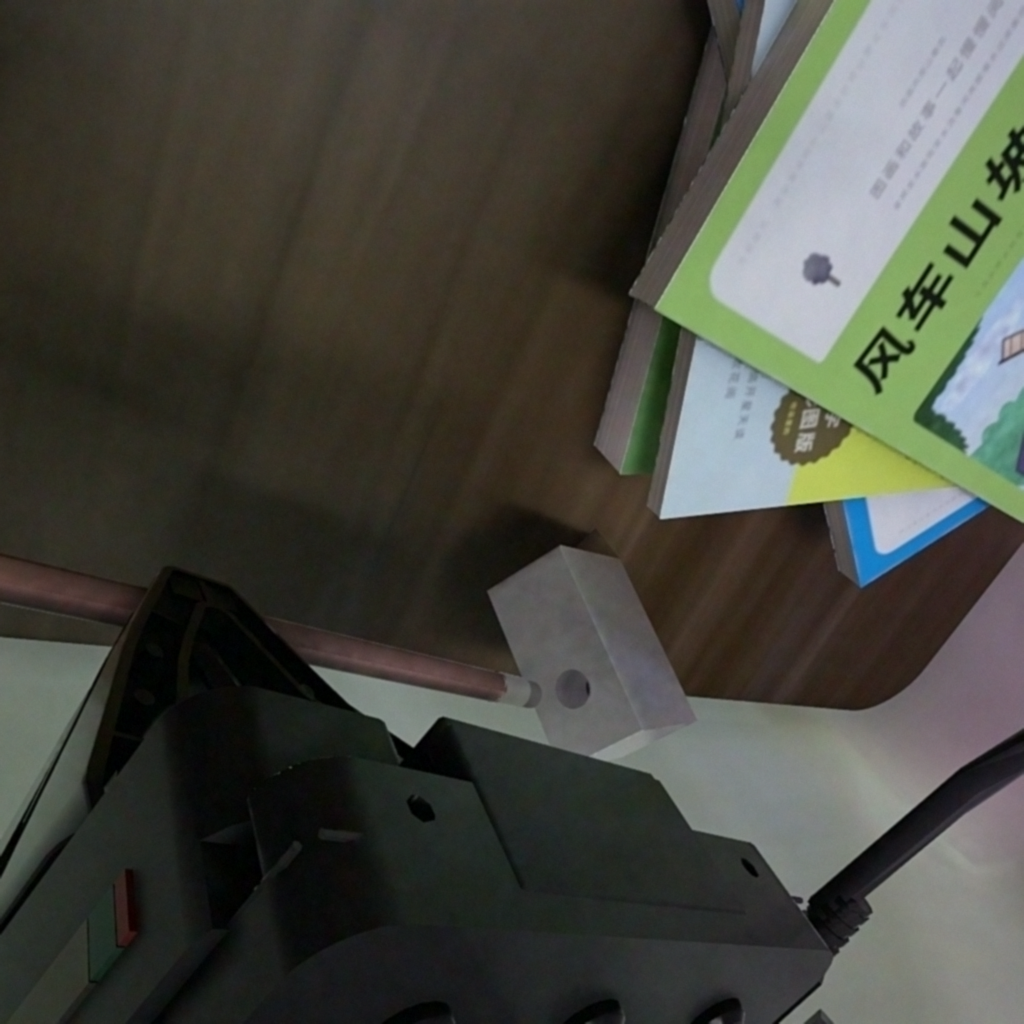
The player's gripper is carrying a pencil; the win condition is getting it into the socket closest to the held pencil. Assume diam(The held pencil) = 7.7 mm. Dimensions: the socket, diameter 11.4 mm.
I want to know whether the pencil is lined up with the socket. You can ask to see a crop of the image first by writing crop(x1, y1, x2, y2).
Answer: crop(400, 540, 640, 780)
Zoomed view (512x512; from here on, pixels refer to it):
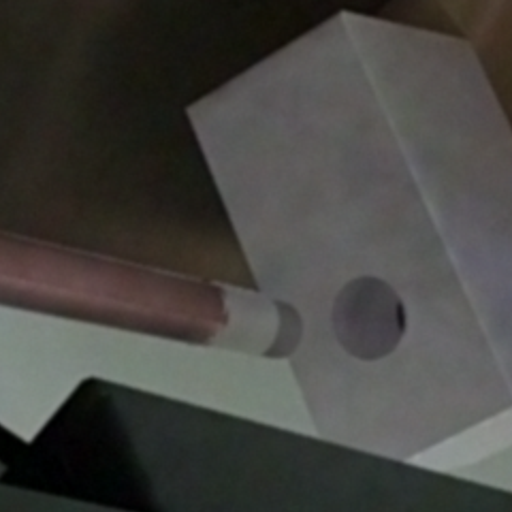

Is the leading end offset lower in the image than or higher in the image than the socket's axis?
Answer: lower

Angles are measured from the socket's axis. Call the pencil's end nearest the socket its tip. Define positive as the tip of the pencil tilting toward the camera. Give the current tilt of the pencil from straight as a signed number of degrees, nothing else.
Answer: 8.0

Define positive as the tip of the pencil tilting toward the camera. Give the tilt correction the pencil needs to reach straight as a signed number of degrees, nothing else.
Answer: -8.0

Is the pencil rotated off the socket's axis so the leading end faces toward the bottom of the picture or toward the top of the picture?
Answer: down

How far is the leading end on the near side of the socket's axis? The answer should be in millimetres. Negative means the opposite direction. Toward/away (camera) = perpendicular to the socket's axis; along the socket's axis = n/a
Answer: 5

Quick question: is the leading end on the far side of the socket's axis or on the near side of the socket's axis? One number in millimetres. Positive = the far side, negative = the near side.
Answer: -5

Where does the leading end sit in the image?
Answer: (284, 331)

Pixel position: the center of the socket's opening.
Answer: (367, 318)

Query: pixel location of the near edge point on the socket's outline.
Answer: (405, 315)

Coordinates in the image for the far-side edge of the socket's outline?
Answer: (331, 320)

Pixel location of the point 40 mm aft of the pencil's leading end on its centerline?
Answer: (49, 279)

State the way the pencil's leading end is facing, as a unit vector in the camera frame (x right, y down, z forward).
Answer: [0.64, 0.29, 0.71]

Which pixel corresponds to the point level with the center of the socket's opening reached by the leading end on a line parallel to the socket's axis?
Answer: (401, 322)

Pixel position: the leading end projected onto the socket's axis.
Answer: (248, 326)
